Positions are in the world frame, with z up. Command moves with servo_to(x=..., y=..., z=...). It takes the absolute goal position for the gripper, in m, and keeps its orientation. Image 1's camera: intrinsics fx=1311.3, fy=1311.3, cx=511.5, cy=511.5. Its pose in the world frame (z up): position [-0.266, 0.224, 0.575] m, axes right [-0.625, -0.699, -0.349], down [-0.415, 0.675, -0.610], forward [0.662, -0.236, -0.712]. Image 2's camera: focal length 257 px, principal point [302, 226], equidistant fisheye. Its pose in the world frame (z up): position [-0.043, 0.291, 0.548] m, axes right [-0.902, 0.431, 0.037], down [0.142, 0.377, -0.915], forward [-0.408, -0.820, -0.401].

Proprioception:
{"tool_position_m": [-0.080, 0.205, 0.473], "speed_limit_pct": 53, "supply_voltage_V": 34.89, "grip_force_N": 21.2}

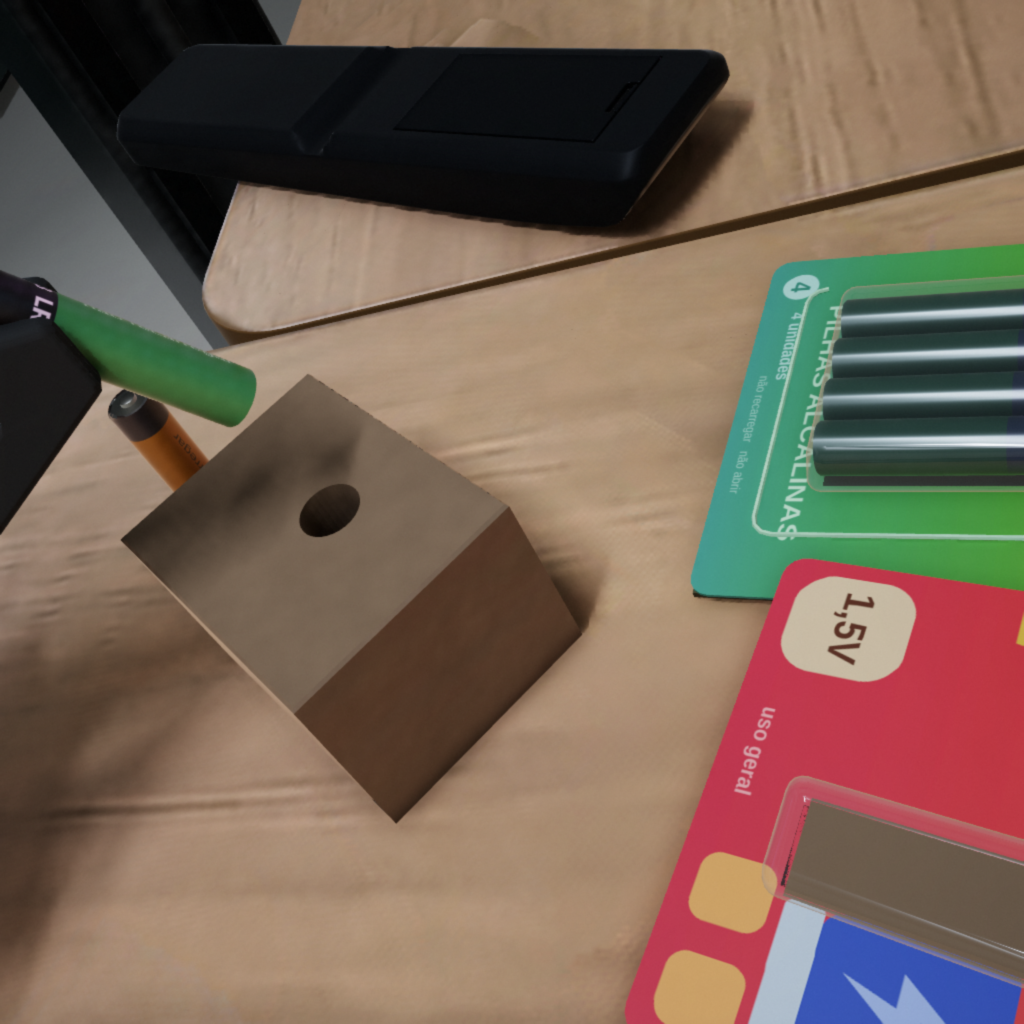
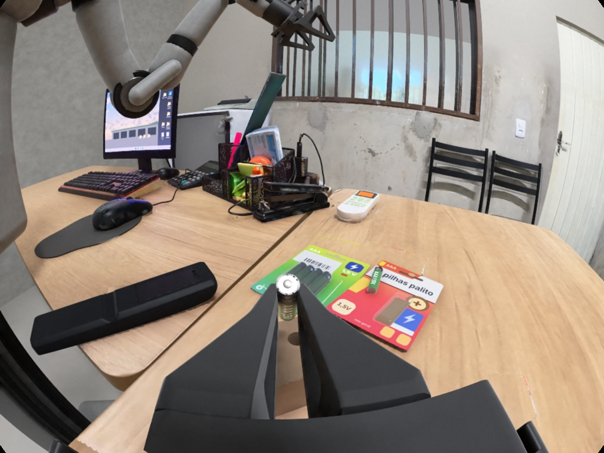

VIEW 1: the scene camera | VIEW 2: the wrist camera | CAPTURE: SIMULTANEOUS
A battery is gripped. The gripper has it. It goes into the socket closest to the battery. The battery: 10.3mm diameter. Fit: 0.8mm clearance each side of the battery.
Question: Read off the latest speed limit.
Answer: 53%

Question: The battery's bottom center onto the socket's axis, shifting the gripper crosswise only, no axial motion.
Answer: servo_to(x=-0.087, y=0.205, z=0.473)

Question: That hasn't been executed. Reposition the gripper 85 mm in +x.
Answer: servo_to(x=0.005, y=0.205, z=0.473)
